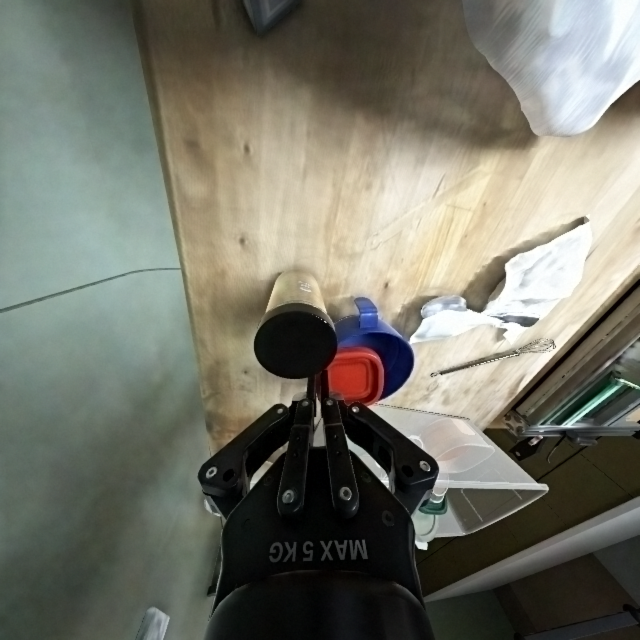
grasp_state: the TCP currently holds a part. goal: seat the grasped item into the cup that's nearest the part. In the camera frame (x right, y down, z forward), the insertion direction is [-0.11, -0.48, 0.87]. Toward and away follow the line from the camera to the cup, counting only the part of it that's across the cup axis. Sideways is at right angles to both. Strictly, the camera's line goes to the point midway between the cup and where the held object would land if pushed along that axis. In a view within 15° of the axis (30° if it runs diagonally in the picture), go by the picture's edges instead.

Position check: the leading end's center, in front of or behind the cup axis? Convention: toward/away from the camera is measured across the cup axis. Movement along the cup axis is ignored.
In front
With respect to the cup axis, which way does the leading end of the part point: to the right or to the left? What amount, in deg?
Right, 2 deg
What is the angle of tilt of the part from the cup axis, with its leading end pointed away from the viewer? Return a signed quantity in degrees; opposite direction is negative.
10
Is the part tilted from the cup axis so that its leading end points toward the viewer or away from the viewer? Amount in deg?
Away, 10 deg
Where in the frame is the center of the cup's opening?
(366, 373)
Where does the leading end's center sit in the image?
(346, 378)
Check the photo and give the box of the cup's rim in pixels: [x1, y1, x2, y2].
[319, 332, 412, 404]
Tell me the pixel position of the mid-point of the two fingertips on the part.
(318, 378)
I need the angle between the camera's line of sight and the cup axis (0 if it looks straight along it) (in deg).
49 deg
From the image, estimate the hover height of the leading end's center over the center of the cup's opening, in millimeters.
8.3 mm
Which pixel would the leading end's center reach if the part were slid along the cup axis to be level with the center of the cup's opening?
(344, 372)
